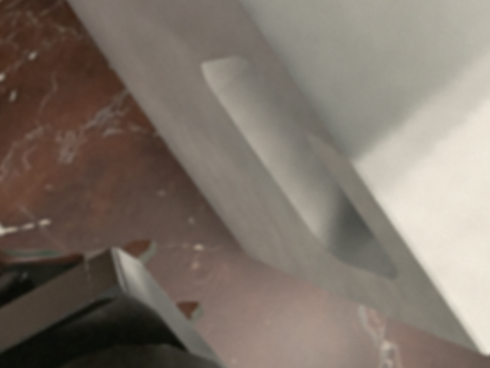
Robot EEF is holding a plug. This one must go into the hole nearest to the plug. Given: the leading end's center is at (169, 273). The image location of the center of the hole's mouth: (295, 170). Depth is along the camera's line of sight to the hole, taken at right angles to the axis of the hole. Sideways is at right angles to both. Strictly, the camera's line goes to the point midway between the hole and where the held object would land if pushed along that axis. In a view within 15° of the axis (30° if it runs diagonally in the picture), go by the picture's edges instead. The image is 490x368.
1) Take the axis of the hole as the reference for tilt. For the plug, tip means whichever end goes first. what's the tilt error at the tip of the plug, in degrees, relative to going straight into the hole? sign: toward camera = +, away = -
-23°
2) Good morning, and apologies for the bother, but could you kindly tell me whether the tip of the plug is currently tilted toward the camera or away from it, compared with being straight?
Away
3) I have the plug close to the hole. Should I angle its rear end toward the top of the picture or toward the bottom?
Top
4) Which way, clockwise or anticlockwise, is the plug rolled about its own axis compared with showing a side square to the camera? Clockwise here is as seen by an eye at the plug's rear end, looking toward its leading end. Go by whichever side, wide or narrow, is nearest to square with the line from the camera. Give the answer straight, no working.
Clockwise
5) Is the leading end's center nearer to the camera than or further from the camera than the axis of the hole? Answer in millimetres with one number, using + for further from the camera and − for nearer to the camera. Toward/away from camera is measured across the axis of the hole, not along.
-3
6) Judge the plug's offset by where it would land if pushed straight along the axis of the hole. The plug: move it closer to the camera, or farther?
Farther
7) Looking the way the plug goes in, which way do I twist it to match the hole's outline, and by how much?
Counterclockwise, 10°
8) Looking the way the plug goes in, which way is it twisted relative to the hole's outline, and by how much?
Clockwise, 10°
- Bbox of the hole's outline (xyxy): [194, 53, 409, 285]
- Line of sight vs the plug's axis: 62°
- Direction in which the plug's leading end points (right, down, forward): [0.49, -0.49, 0.72]
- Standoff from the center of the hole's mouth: 26 mm
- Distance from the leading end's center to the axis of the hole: 3 mm
